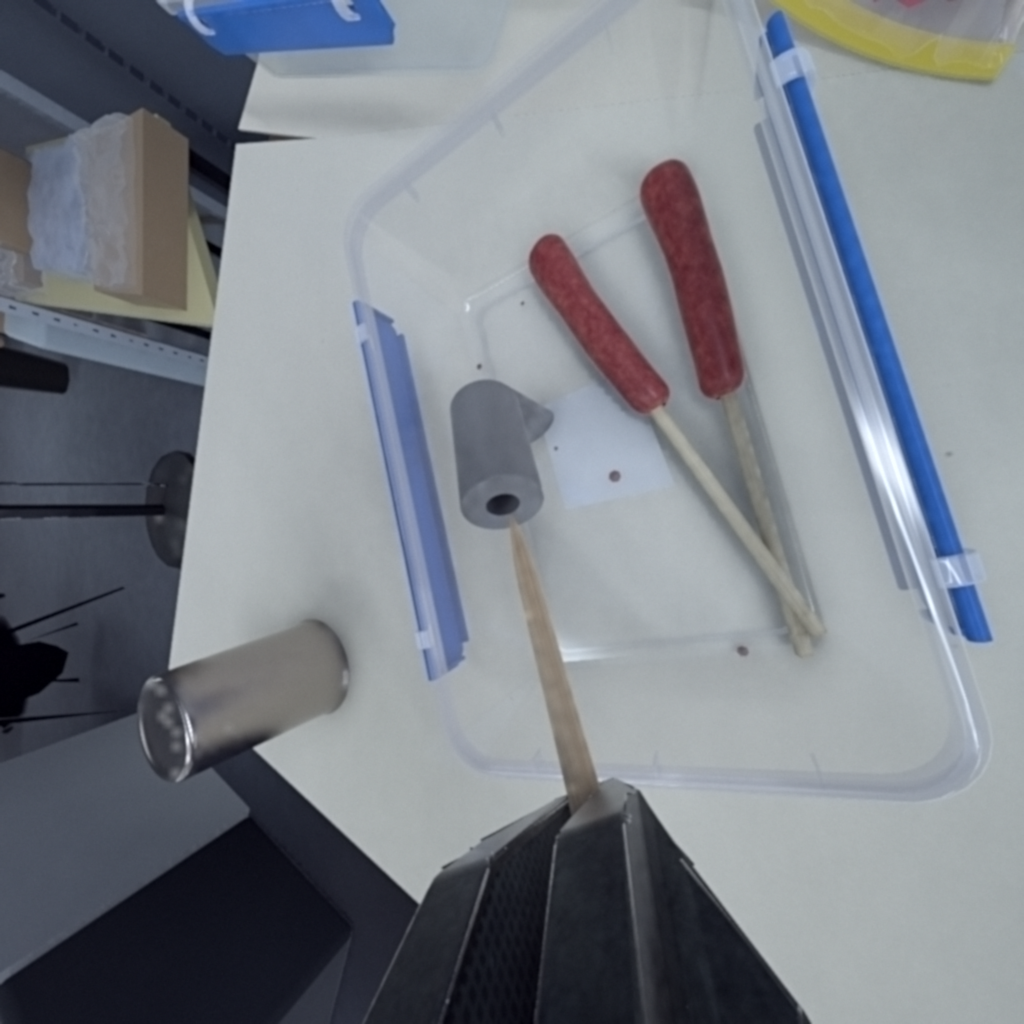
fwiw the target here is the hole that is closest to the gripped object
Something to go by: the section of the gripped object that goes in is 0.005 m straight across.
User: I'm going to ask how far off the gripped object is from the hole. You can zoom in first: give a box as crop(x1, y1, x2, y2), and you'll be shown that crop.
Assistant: crop(450, 420, 610, 580)
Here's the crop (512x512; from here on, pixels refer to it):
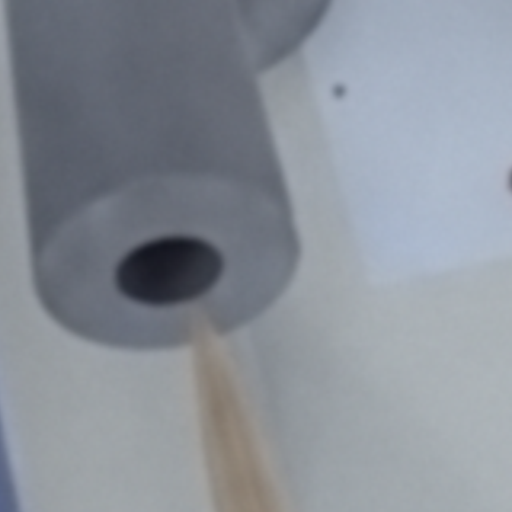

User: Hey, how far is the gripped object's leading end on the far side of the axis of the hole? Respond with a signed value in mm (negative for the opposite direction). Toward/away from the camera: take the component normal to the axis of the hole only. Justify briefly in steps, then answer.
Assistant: Leading end at (194, 301), hole at (169, 271)
Gap along the axis ≈ 7.1 mm
Pushed straight in, it lands at (181, 237)
Its miss has a component of 31.3 px toward the camera
Scale that way ≈ 7.07 px/mm
Offset = 31.3 / 7.07 = 4.4 mm
=> -4.4

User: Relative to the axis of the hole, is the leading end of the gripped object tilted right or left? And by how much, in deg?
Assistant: Left, 2°

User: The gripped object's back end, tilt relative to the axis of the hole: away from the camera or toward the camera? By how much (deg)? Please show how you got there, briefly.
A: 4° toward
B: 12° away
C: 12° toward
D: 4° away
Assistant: Leading end at (194, 301)
20 mm back along its center line: (240, 477)
If it were straight, that would be at (236, 511)
The difference has a component of 27.2 px toward the camera
At about 6.45 px/mm, that's 27.2 / 6.45 = 4.2 mm
Its back end leans asin(4.2 / 20) = 12° that way, so its leading end points away from the camera
=> C

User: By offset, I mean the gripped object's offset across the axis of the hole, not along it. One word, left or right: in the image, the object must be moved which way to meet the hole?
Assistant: left
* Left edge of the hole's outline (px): (114, 282)
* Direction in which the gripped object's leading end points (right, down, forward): [-0.17, -0.63, 0.76]
